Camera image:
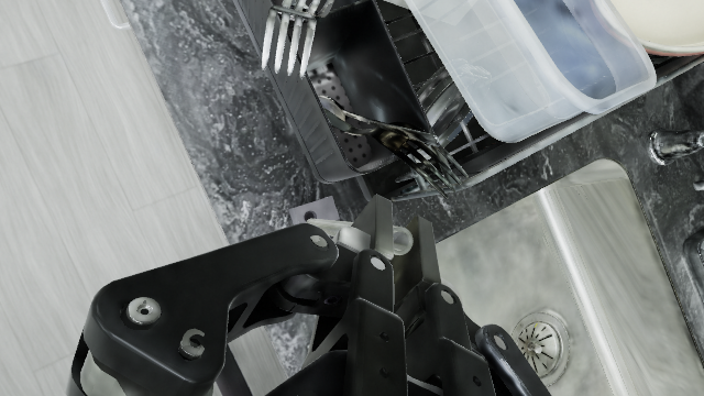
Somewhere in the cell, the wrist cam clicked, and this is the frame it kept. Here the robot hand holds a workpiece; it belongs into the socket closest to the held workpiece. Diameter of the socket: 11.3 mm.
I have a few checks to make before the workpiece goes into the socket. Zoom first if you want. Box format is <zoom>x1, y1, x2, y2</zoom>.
<zoom>270, 170, 390, 290</zoom>
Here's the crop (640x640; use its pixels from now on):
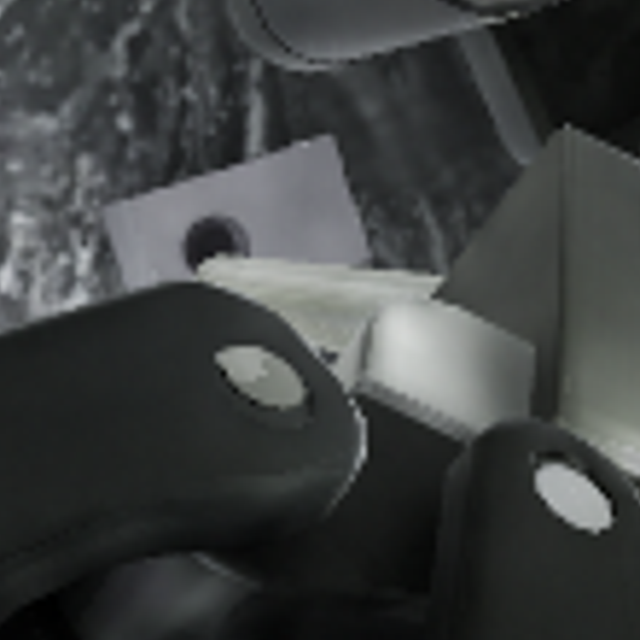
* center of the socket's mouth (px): (216, 248)
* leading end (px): (223, 286)
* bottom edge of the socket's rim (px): (216, 283)
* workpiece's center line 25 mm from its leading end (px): (248, 291)
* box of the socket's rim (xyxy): [182, 214, 250, 283]
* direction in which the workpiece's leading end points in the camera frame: [-0.24, 0.04, 0.97]
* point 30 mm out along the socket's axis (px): (254, 243)
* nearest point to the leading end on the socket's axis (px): (230, 246)
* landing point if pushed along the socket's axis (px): (210, 287)
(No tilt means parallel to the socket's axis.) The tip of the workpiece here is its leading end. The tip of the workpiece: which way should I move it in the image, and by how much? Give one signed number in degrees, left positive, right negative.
3°
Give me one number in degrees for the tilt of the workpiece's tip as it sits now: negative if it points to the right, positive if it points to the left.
-3°
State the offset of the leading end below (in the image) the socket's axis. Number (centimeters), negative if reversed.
0.63
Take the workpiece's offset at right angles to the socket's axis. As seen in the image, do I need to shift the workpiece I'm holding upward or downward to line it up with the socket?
upward
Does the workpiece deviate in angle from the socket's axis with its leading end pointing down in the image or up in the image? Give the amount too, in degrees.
2° up
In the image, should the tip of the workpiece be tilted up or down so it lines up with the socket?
down
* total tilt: 3°
